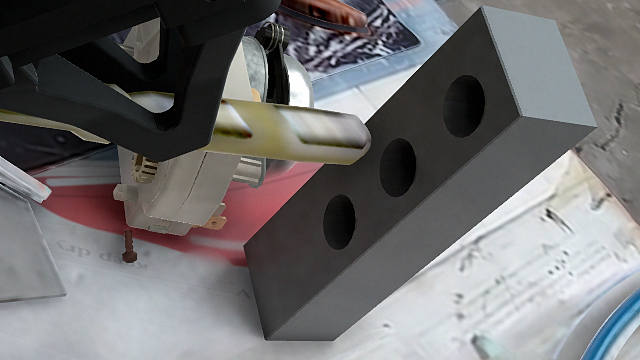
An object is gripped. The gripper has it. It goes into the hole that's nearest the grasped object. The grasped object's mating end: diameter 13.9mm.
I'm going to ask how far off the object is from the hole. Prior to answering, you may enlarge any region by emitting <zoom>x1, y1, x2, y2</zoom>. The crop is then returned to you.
<zoom>200, 10, 470, 280</zoom>
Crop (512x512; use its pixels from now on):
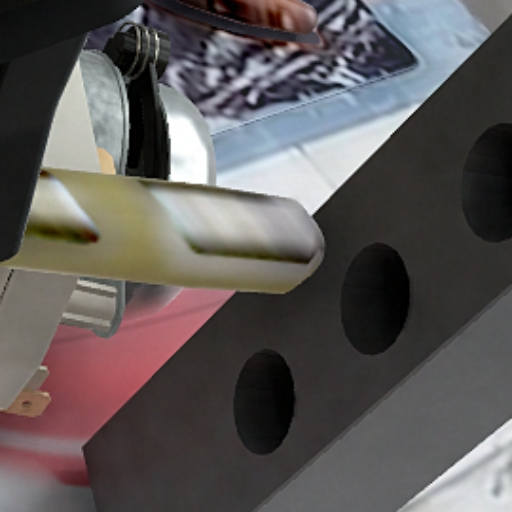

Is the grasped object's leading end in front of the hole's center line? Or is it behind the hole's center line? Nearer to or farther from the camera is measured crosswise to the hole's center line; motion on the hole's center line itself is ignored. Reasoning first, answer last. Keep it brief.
Leading end at (313, 248), hole at (374, 299)
Gap along the axis ≈ 6.7 mm
Pushed straight in, it lands at (350, 253)
Its miss has a component of 29.0 px away from the viewer
Scale that way ≈ 4.19 px/mm
Offset = 29.0 / 4.19 = 6.9 mm
So: behind

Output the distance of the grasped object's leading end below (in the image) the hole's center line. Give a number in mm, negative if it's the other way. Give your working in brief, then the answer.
Leading end at (313, 248), hole at (374, 299)
Gap along the axis ≈ 6.7 mm
Pushed straight in, it lands at (350, 253)
Its miss has a component of 42.8 px toward the top of the picture
Scale that way ≈ 6.95 px/mm
Offset = 42.8 / 6.95 = 6.2 mm
So: -6.2

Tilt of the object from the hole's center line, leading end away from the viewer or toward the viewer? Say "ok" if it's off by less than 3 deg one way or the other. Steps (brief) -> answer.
Leading end at (313, 248)
30 mm back along its center line: (133, 229)
If it were straight, that would be at (136, 227)
The difference has a component of 2.9 px away from the viewer
At about 3.82 px/mm, that's 2.9 / 3.82 = 0.8 mm
Its rear end leans asin(0.8 / 30) = 2° that way, so its leading end points toward the viewer
So: ok

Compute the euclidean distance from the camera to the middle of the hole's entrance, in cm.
33.7 cm

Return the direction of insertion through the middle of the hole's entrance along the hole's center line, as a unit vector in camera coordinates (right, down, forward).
[0.83, 0.08, 0.56]

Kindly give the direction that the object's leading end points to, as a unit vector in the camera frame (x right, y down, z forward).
[0.84, 0.07, 0.54]

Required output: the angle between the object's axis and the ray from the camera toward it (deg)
56 deg
